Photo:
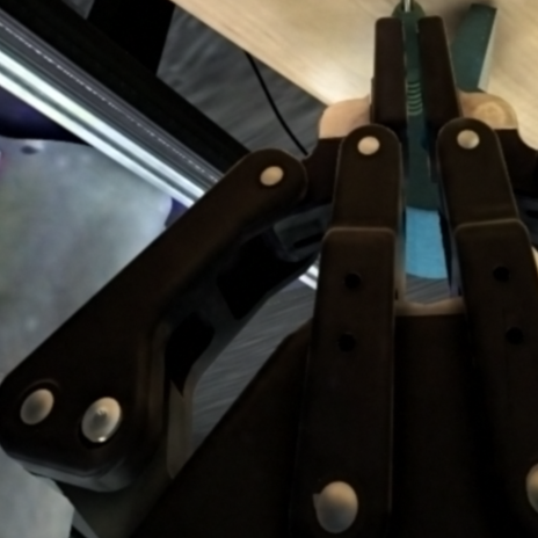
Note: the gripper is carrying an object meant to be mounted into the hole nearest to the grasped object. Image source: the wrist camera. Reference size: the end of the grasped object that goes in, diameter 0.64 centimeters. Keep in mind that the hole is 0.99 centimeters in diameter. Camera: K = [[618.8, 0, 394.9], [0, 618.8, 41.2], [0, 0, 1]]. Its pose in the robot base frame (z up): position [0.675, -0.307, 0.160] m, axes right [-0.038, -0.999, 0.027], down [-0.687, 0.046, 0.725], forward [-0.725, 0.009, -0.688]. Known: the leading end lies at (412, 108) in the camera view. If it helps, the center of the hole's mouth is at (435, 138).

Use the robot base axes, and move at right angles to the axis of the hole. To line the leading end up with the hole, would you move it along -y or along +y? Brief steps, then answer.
Move right ≈ 6.5 mm, along [0.00, -1.00, 0.05]
Move farther from the camera ≈ -4.4 mm, along [0.00, -0.05, -1.00]
y: 6.5 × -1.0 + -4.4 × -0.05 = -6.3 mm
Answer: -y
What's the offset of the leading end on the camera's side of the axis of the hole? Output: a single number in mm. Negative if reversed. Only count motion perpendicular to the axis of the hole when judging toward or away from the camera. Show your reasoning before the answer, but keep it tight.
Leading end at (412, 108), hole at (435, 138)
Gap along the axis ≈ 8.6 mm
Pushed straight in, it lands at (413, 125)
Its miss has a component of 12.4 px farther from the camera
Scale that way ≈ 2.83 px/mm
Offset = 12.4 / 2.83 = 4.4 mm
Answer: -4.4
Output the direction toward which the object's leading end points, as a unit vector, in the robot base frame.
[-1.00, -0.01, 0.09]
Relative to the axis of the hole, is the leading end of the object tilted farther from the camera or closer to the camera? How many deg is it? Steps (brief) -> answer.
Leading end at (412, 108)
30 mm back along its center line: (408, 27)
If it were straight, that would be at (410, 34)
The difference has a component of 7.8 px farther from the camera
At about 2.85 px/mm, that's 7.8 / 2.85 = 2.7 mm
Its back end leans asin(2.7 / 30) = 5° that way, so its leading end points closer to the camera
Answer: Closer, 5°
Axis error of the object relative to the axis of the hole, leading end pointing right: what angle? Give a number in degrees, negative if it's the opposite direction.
1
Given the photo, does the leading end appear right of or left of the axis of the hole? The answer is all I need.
Left
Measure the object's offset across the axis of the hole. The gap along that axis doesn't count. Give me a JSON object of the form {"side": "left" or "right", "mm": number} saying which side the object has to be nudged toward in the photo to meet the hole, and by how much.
{"side": "right", "mm": 6.5}
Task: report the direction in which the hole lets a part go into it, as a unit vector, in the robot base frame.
[-1.00, 0.00, 0.00]
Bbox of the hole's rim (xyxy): [418, 124, 452, 152]
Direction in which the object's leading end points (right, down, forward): [0.05, 0.75, 0.66]
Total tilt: 5°
